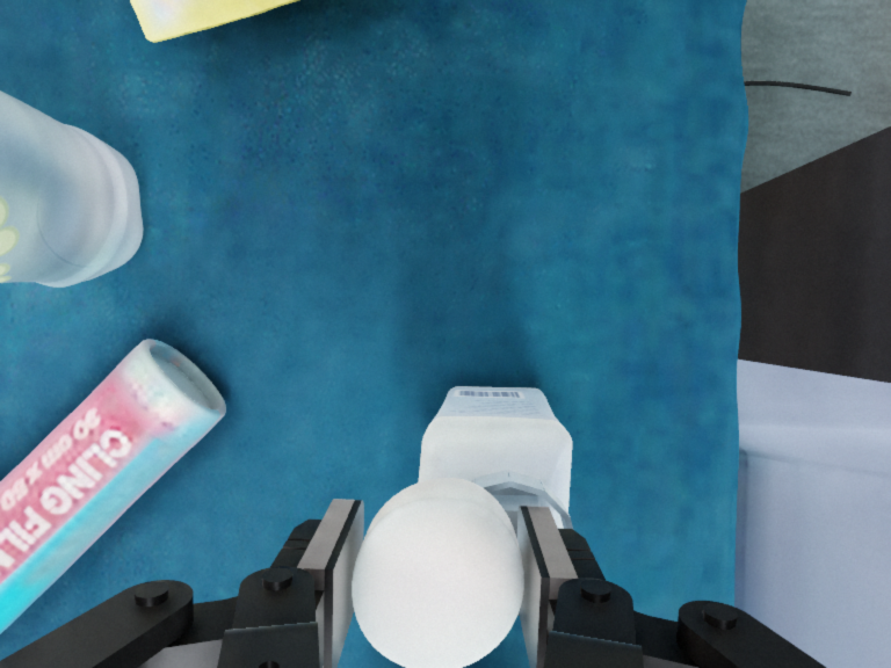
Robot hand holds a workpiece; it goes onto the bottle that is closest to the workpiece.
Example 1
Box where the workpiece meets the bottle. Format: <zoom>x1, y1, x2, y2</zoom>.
<zoom>210, 138, 740, 668</zoom>
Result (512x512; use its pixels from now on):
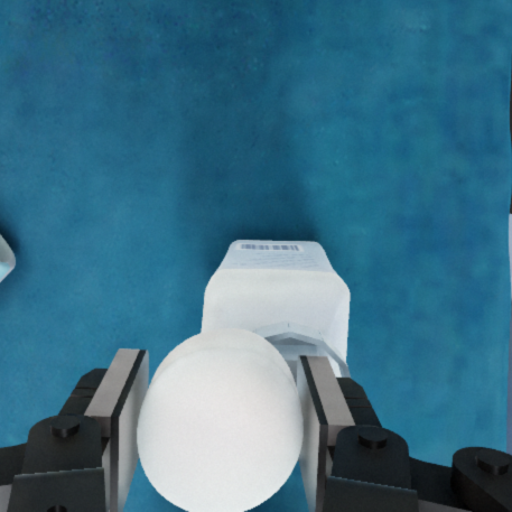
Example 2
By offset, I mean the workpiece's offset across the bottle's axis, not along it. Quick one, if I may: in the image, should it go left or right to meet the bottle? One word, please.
right
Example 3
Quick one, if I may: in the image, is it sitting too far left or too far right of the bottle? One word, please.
left
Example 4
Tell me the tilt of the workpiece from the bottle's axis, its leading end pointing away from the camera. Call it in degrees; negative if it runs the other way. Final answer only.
1
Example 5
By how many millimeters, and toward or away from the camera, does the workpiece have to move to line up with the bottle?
1.2 mm away from the camera.
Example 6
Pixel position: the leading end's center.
(222, 405)
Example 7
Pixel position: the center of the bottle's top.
(288, 398)
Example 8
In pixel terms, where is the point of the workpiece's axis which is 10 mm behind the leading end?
(220, 421)
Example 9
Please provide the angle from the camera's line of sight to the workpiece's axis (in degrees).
20
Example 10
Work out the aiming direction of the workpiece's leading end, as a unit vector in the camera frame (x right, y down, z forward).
[0.02, -0.01, 1.00]
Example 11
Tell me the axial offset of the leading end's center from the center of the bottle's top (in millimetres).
6.2
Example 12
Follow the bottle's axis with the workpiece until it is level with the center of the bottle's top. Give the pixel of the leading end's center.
(223, 395)
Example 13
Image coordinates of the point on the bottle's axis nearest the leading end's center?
(289, 408)
